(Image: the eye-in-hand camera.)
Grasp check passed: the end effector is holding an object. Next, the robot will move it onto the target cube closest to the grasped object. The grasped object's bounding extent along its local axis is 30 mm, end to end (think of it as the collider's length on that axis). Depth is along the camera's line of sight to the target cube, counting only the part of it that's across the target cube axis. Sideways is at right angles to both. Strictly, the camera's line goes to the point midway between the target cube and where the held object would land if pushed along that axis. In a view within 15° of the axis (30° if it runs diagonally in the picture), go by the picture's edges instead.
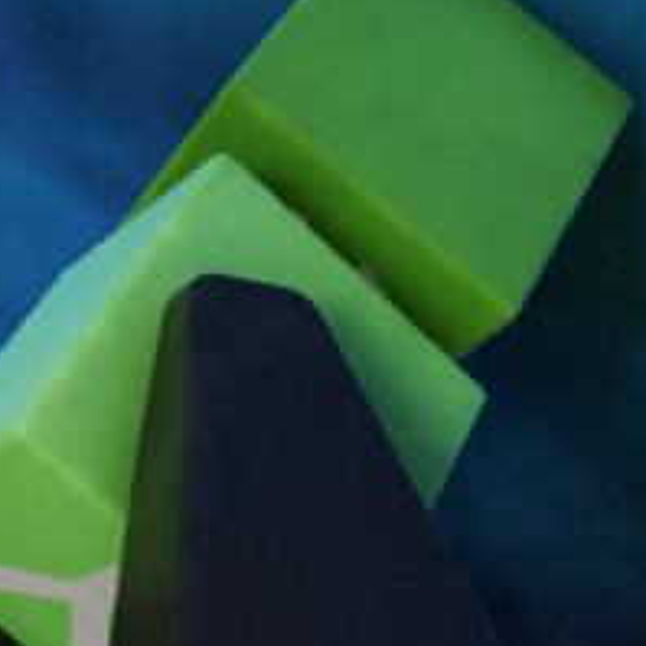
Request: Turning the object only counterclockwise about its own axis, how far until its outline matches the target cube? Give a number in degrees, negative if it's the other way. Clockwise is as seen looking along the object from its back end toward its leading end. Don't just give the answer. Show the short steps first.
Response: Across its leading end, its midline runs from (138, 211) to (386, 437)
Matched to the target cube, that would run from (128, 222) to (400, 429)
So it's rolled about 9° clockwise
Answer: 9

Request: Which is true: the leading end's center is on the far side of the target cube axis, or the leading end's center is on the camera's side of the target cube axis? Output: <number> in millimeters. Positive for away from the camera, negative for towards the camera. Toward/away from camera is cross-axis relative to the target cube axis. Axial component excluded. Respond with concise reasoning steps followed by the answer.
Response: Leading end at (264, 326), target cube at (293, 280)
Gap along the axis ≈ 3.4 mm
Pushed straight on, it lands at (282, 300)
Its miss has a component of 21.8 px away from the camera
Scale that way ≈ 6.75 px/mm
Offset = 21.8 / 6.75 = 3.2 mm
Answer: 3.2

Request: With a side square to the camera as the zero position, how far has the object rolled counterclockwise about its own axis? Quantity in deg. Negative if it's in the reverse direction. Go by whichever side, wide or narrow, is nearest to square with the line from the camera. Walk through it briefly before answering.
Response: Across its leading end, its midline runs from (138, 211) to (386, 437)
Square to the camera, that would run from (121, 232) to (409, 421)
So it's rolled about 16° clockwise
Answer: -16
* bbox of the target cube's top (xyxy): [100, 81, 520, 448]
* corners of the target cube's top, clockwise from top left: (226, 81), (520, 319), (349, 448), (100, 248)
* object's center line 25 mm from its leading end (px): (116, 555)
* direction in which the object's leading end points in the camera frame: [0.46, -0.63, 0.63]
